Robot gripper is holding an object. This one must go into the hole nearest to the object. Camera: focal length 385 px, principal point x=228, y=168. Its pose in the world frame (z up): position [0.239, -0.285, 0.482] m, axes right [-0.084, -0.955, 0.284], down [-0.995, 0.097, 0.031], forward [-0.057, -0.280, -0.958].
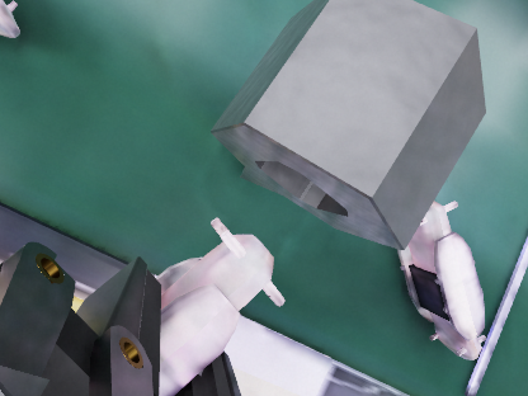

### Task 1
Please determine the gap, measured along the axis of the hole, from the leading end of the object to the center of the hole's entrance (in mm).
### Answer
23.9

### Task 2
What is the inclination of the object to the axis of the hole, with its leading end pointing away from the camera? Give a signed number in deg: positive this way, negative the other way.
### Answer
1

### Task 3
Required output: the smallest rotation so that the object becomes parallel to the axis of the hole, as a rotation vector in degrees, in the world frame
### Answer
[4, 4, 15]

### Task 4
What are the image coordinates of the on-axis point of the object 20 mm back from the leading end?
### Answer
x=217, y=284

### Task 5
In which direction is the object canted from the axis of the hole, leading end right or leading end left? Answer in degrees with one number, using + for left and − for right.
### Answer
-16

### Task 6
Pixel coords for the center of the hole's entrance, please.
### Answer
x=299, y=187

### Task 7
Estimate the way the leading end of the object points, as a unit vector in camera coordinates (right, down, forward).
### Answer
[0.77, -0.63, 0.11]

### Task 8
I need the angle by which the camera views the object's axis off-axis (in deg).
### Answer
87

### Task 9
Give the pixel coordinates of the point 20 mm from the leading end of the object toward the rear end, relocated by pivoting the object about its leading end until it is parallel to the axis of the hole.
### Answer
x=229, y=296

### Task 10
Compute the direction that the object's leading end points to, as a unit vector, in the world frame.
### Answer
[0.56, -0.83, 0.09]

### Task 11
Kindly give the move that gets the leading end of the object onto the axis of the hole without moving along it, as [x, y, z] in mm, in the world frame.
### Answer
[0.2, 0.3, -0.4]
